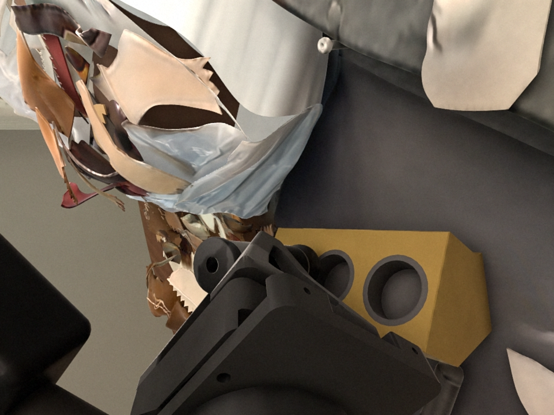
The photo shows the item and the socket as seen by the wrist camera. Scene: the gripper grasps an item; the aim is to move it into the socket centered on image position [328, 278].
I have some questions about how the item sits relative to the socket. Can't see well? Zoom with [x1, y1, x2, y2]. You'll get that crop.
[190, 120, 410, 340]
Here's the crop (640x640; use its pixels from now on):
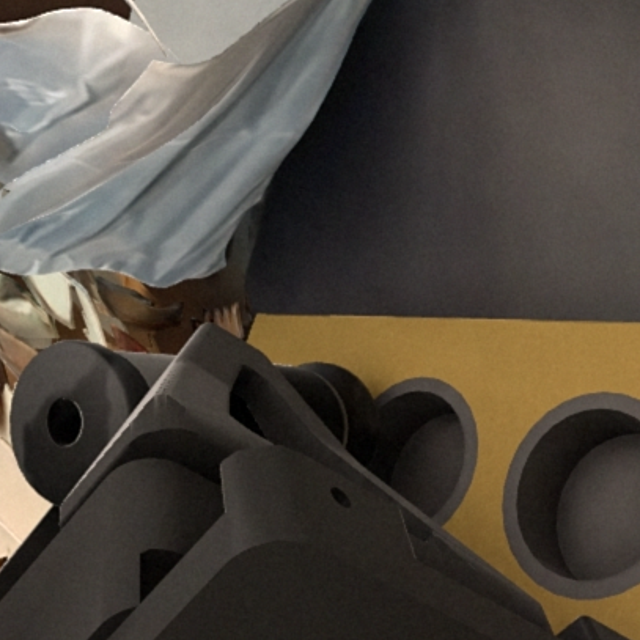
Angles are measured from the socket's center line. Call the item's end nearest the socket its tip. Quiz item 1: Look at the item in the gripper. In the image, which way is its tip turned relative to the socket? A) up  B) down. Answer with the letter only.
A
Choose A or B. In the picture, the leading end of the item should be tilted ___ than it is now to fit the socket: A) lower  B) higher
A
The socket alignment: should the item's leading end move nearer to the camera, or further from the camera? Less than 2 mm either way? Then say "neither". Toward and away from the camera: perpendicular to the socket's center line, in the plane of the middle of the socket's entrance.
nearer
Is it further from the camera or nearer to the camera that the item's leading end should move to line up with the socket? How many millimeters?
nearer, 19.5 mm
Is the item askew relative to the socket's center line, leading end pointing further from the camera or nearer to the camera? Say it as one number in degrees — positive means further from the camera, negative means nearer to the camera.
20
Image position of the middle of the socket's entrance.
(404,460)
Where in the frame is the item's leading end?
(327,427)
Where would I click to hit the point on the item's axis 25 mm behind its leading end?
(264,426)
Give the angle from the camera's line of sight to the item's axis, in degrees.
32°
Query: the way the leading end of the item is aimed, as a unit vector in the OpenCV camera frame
[0.58, 0.14, 0.80]
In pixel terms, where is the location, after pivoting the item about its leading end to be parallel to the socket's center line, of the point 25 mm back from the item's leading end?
(248,387)
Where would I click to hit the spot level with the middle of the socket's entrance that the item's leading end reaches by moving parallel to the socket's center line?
(346,437)
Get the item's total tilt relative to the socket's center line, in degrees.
24°
